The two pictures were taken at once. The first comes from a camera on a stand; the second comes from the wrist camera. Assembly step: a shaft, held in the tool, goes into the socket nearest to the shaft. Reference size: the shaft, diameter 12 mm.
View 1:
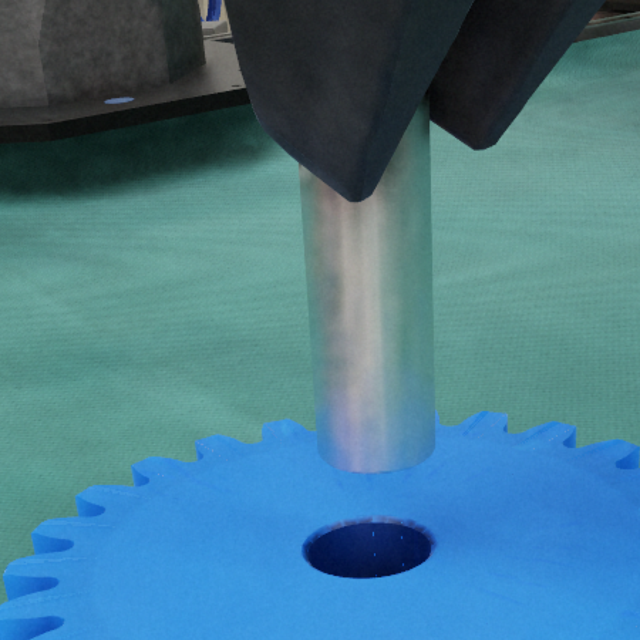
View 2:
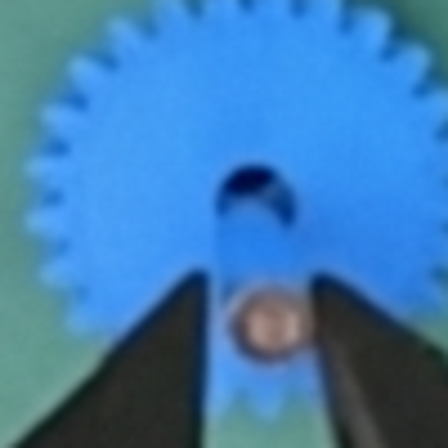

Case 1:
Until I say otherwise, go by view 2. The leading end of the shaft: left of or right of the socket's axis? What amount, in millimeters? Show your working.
Leading end at (249, 237), socket at (256, 203)
Gap along the axis ≈ 12.7 mm
Pushed straight in, it lands at (245, 222)
Its miss has a component of 10.8 px left
Scale that way ≈ 5.68 px/mm
Offset = 10.8 / 5.68 = 1.9 mm
Answer: 1.9 mm left

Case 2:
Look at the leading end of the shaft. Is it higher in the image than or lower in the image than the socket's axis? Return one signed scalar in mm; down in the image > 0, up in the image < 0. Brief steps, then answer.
Leading end at (249, 237), socket at (256, 203)
Gap along the axis ≈ 12.7 mm
Pushed straight in, it lands at (245, 222)
Its miss has a component of 19.0 px down in the image
Scale that way ≈ 5.51 px/mm
Offset = 19.0 / 5.51 = 3.4 mm
Answer: 3.4

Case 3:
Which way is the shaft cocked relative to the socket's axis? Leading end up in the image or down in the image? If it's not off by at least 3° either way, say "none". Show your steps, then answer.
Leading end at (249, 237)
50 mm back along its center line: (271, 326)
If it were straight, that would be at (270, 318)
The difference has a component of 7.8 px down in the image
At about 7.4 px/mm, that's 7.8 / 7.4 = 1.1 mm
Its back end leans asin(1.1 / 50) = 1° that way, so its leading end points up in the image
Answer: none
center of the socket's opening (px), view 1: (368, 545)
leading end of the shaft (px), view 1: (376, 451)
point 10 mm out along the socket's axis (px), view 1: (363, 461)
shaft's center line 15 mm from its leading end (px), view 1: (370, 308)
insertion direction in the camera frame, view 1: [0.08, 0.86, 0.50]
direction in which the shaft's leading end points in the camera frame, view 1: [0.06, 0.86, 0.52]
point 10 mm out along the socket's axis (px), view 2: (259, 214)
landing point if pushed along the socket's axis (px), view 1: (383, 560)
